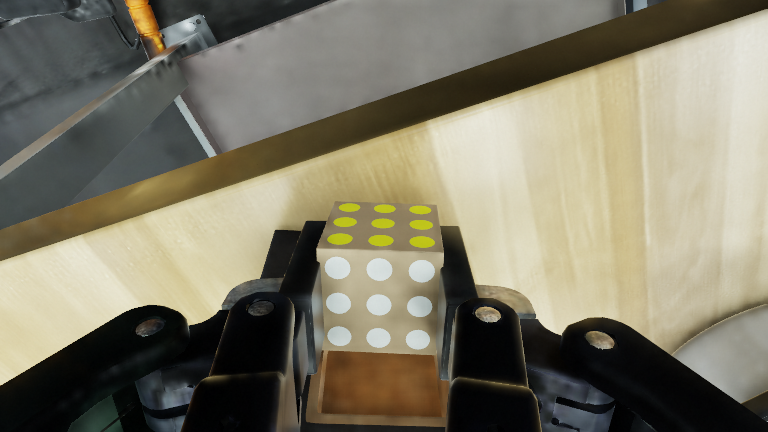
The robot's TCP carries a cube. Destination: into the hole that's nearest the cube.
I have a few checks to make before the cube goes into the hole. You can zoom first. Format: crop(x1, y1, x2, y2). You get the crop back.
crop(230, 72, 590, 432)
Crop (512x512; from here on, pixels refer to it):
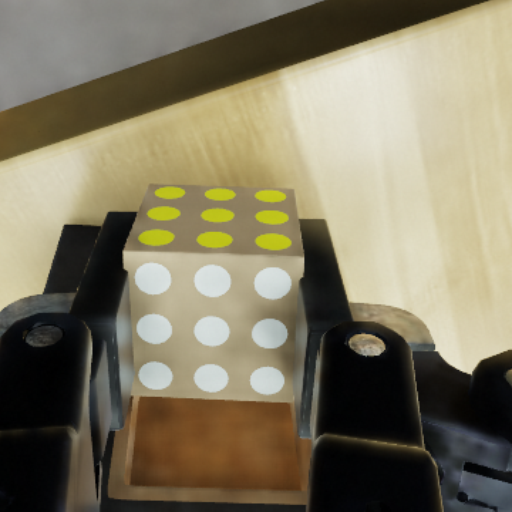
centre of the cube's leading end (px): x=215, y=351
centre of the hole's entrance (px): x=222, y=406
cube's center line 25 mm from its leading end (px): x=217, y=238
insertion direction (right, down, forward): [-0.07, 0.83, 0.56]
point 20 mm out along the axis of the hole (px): x=231, y=332
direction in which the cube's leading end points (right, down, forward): [-0.02, 0.92, 0.40]
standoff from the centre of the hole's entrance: 6.2 mm
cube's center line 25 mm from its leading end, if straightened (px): x=225, y=251
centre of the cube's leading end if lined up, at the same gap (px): x=224, y=385
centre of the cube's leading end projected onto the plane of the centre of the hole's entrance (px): x=213, y=372
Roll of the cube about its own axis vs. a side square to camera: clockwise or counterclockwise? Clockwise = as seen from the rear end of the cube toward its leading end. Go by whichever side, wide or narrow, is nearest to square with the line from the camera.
clockwise
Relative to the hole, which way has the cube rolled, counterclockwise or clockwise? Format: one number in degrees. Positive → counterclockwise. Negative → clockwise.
-4
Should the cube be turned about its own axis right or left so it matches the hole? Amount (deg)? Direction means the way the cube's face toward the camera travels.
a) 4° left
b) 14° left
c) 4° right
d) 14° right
c
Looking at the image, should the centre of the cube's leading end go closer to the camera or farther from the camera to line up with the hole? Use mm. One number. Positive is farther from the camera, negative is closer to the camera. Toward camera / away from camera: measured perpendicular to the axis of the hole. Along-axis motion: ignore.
-8.3
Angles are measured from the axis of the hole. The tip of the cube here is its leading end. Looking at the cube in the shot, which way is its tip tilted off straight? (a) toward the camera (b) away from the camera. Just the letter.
a
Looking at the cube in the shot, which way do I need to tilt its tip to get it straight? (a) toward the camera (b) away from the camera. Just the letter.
b
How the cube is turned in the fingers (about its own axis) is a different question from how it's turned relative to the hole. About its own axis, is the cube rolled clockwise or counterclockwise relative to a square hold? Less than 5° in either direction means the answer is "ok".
ok
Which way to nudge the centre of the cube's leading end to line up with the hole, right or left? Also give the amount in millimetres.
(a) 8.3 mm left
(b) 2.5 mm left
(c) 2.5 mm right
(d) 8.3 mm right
c
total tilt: 11°
